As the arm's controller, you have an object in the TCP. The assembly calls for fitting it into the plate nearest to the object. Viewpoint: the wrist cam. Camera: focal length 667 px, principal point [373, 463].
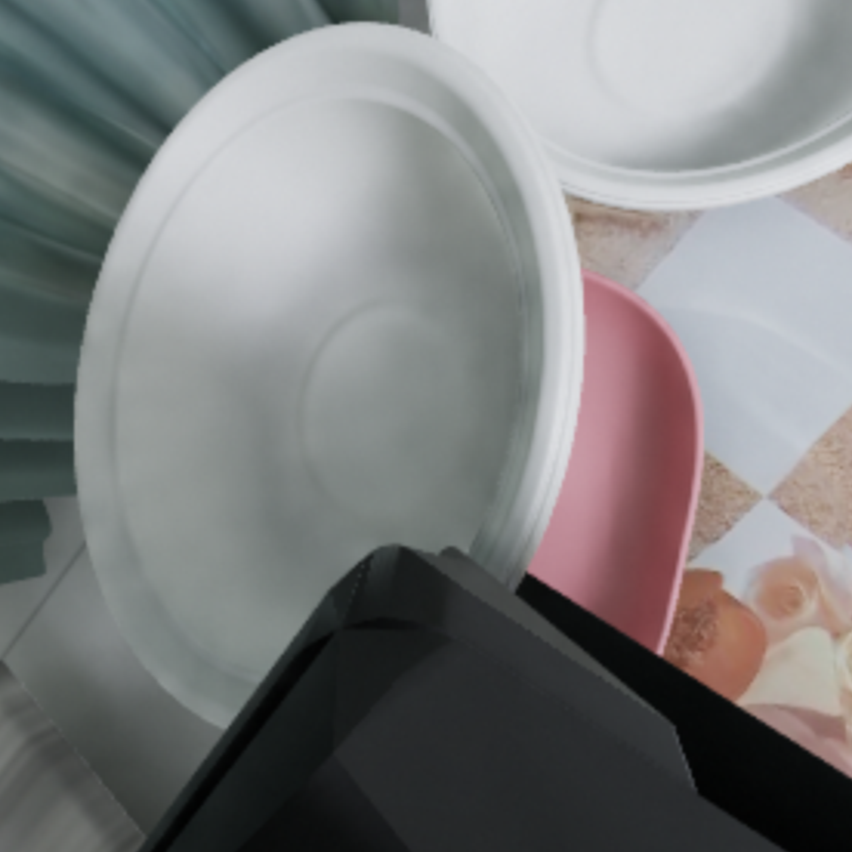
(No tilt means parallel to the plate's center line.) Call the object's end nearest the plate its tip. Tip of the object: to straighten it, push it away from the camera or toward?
Away

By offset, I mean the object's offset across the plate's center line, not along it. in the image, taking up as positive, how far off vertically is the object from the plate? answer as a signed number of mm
+23 mm

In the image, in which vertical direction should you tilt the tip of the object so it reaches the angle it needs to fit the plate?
Up
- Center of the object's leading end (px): [379, 412]
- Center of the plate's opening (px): [416, 500]
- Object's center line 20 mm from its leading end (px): [324, 401]
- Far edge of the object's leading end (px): [273, 425]
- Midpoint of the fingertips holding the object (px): [461, 586]

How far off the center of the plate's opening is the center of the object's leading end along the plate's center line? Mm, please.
Can't tell exactly from this far: about 21 to 42 mm. A closer look would settle it.
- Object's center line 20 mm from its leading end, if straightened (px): [351, 407]
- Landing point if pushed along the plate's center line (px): [410, 419]
